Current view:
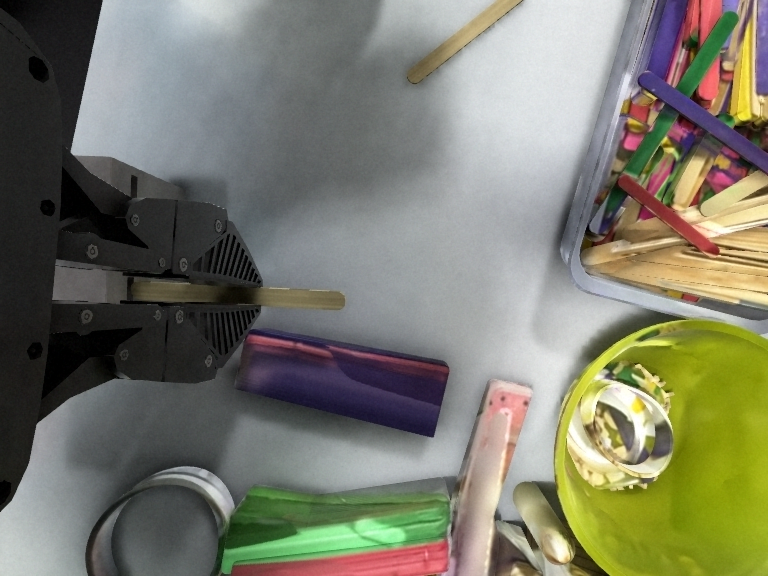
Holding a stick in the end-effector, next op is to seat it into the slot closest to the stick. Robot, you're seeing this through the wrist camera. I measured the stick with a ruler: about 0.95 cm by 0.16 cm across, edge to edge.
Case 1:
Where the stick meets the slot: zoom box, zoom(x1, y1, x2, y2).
zoom(110, 250, 210, 350)
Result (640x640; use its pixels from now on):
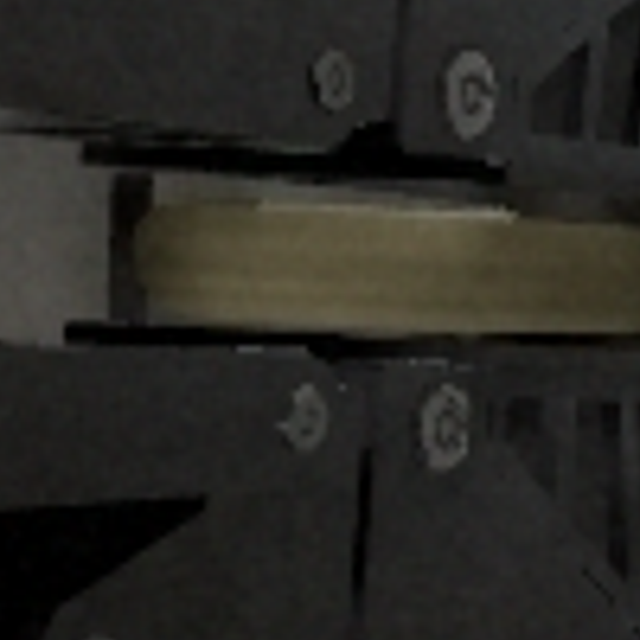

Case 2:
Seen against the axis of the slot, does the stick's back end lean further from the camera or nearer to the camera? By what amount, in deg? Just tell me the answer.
2° nearer

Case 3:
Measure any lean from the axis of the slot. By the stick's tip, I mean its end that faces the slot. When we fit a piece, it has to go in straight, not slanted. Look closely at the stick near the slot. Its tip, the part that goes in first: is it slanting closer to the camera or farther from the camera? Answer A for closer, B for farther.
B

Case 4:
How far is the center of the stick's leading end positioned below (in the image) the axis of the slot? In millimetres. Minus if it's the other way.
0

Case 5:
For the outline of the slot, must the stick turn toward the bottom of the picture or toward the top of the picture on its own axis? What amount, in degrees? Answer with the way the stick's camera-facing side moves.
16° up
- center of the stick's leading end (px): (140, 255)
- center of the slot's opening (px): (129, 256)
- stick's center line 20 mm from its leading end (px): (381, 268)
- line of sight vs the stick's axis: 54°
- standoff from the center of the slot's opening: 1 mm
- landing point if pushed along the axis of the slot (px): (128, 255)
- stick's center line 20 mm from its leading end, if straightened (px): (387, 267)
